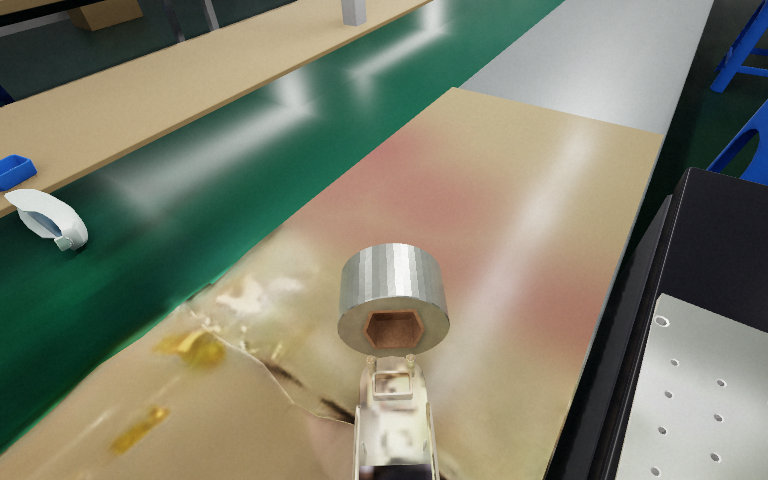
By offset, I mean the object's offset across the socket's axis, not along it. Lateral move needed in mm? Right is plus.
2 mm
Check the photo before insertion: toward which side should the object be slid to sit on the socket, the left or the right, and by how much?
The right, 2 mm
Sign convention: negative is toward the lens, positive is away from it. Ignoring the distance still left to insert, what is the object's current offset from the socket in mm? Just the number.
-22
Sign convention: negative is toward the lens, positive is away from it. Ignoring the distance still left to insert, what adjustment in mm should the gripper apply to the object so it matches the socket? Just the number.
22
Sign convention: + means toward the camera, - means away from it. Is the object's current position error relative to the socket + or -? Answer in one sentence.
The error is +.
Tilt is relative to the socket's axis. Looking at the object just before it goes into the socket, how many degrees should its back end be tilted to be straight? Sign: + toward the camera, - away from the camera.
+2°
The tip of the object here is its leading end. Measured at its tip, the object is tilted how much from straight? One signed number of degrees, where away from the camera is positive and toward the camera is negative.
-2°
